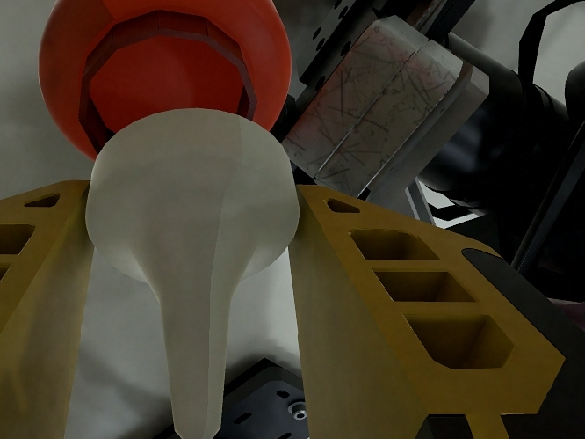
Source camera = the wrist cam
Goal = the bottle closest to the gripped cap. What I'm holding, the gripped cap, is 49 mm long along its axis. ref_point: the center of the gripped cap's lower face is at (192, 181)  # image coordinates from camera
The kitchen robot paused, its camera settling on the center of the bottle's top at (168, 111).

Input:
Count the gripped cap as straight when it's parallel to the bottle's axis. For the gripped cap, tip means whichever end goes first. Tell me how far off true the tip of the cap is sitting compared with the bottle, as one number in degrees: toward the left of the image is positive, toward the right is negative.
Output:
-2°

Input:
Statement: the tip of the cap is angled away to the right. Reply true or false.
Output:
true

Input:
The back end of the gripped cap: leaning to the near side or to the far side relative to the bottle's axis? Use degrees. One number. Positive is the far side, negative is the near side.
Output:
9

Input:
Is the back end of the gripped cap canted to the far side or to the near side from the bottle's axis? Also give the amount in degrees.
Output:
9° to the far side

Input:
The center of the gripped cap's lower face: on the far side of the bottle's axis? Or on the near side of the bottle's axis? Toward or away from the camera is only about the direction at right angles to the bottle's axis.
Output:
Far side

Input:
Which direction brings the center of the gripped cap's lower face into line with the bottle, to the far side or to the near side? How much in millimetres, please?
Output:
15 mm to the near side
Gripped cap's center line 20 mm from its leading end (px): (194, 264)
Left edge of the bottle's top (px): (77, 115)
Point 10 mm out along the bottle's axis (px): (168, 139)
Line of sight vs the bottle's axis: 31°
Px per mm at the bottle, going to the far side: 4.4
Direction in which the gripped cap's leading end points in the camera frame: [-0.05, -0.63, 0.77]
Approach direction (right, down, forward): [-0.09, -0.51, 0.86]
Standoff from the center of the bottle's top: 3 mm
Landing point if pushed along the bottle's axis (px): (192, 172)
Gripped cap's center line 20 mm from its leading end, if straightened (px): (198, 252)
